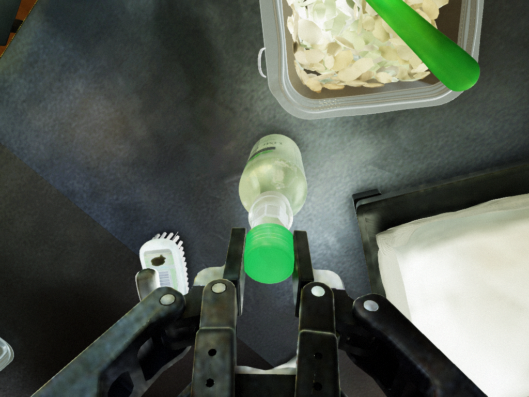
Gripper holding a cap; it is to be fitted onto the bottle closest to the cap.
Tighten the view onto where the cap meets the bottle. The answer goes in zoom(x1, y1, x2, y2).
zoom(220, 180, 320, 280)
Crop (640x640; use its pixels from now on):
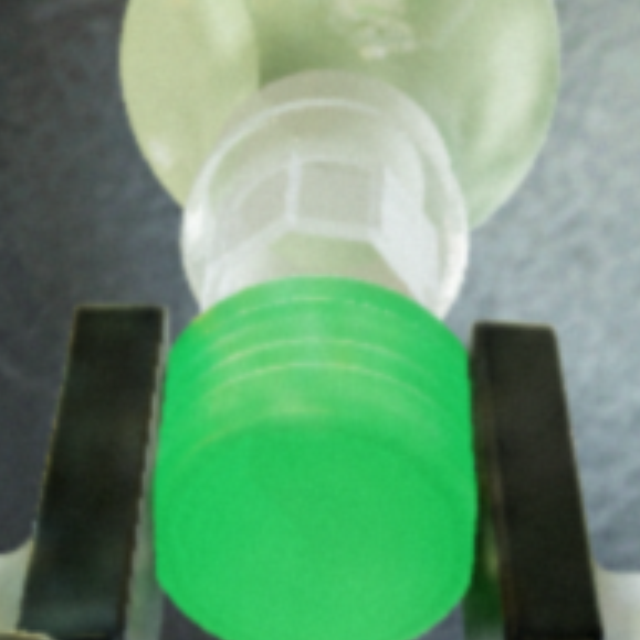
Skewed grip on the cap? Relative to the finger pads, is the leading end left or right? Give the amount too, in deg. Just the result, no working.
Right, 1 degree
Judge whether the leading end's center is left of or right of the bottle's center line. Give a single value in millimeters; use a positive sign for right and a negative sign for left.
1
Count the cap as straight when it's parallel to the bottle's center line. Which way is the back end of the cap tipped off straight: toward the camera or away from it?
The back end is tipped away from the camera.
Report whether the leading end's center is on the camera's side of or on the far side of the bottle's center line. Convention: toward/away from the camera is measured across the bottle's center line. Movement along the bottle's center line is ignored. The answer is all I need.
Far side
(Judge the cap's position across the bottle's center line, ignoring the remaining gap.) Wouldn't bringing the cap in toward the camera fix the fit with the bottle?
Yes
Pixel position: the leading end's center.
[320, 394]
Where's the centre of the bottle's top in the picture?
[316, 326]
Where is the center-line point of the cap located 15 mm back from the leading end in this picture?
[313, 518]
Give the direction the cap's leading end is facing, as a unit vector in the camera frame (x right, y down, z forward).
[0.05, -0.50, 0.86]
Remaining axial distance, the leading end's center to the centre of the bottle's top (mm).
5 mm
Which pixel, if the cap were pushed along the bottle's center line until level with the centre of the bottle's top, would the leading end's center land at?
[322, 366]
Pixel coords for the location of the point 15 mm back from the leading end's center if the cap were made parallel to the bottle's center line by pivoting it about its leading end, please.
[312, 488]
